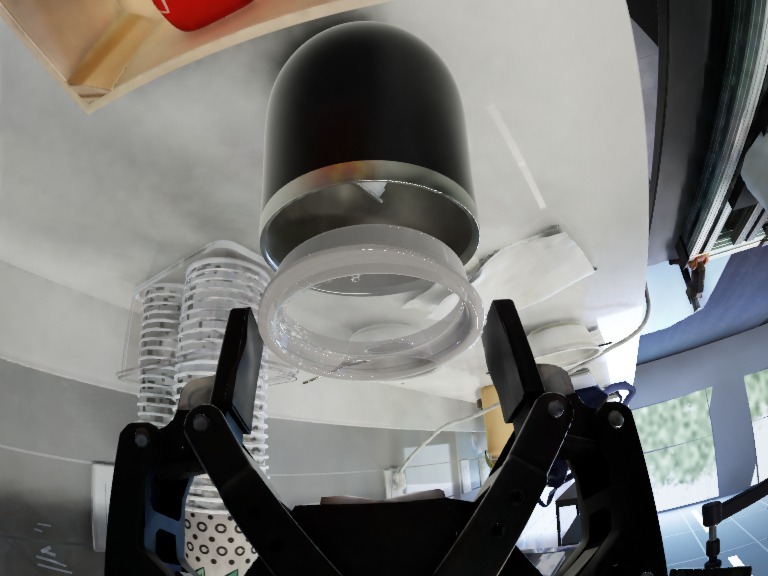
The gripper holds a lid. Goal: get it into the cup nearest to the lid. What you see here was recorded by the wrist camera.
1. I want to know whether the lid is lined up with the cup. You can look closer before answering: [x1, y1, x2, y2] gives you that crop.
[220, 100, 620, 500]
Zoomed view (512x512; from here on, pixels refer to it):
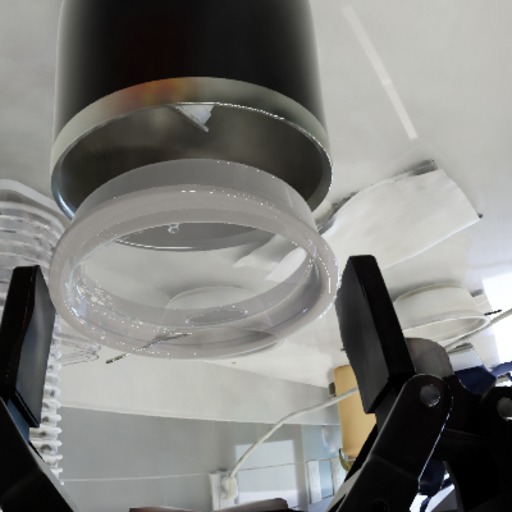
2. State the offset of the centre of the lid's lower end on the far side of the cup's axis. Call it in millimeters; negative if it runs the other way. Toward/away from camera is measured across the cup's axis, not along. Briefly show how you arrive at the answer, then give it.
Leading end at [193, 248], cup at [192, 194]
Gap along the axis ≈ 11.3 mm
Pushed straight in, it lands at [192, 214]
Its miss has a component of 19.9 px farther from the camera
Scale that way ≈ 1.69 px/mm
Offset = 19.9 / 1.69 = 11.8 mm
So: 11.8
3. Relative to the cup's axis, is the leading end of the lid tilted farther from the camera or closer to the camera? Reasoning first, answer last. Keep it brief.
Leading end at [193, 248]
20 mm back along its center line: [196, 309]
If it were straight, that would be at [196, 315]
The difference has a component of 4.6 px closer to the camera
At about 1.07 px/mm, that's 4.6 / 1.07 = 4.3 mm
Its rear end leans asin(4.3 / 20) = 12° that way, so its leading end points farther from the camera
So: farther
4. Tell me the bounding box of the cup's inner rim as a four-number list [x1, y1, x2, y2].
[56, 107, 324, 249]
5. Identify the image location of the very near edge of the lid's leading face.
[189, 157]
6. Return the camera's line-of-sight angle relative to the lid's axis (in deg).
54
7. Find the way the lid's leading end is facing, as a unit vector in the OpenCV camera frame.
[-0.06, -0.79, 0.61]
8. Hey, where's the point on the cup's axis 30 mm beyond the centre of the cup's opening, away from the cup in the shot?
[196, 297]
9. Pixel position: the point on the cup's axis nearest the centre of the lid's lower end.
[193, 230]
